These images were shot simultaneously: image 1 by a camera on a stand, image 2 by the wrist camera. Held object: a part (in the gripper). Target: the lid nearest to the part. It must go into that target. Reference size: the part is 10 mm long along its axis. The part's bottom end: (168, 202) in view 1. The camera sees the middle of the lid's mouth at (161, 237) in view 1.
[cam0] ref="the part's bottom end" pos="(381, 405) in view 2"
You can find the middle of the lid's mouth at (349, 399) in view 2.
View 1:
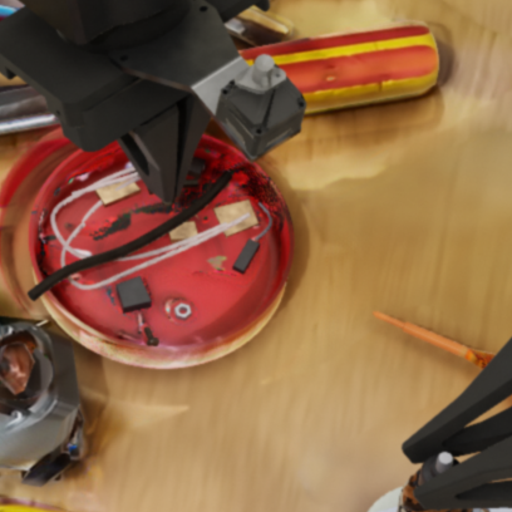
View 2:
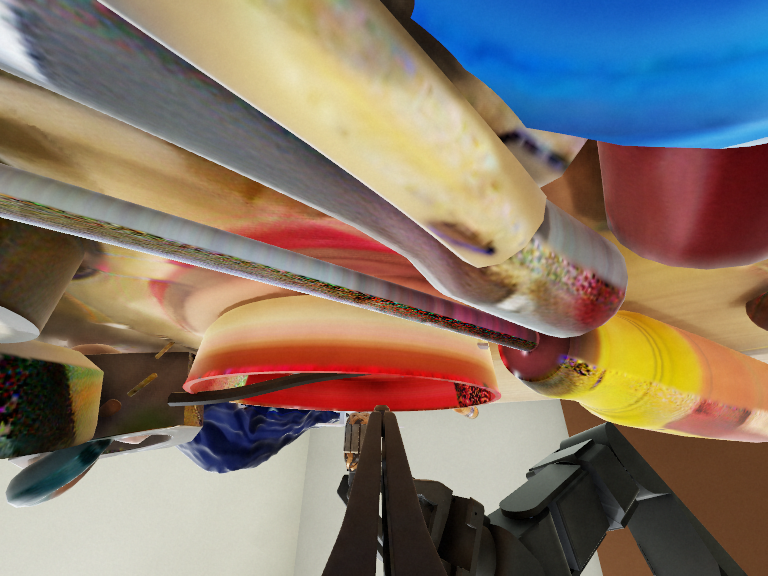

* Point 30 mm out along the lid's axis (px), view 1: (163, 198)
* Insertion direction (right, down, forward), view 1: [-0.01, 0.51, 0.86]
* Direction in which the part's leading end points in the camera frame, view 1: [0.03, 0.55, 0.83]
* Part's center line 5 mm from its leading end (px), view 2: (381, 420)
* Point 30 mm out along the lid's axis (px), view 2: (344, 491)
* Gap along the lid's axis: 3.0 mm
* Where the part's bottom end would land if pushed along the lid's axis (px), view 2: (381, 396)
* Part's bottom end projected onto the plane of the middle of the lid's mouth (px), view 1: (168, 206)
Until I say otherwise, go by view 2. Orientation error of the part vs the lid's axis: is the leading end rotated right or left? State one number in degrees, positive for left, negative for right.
0
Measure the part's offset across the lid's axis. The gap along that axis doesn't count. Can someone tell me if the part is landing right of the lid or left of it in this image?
It's landing right of it.
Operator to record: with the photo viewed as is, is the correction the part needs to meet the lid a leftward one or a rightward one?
Leftward
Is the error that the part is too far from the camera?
No
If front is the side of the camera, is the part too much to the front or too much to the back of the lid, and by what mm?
Too much to the front, 11.0 mm.
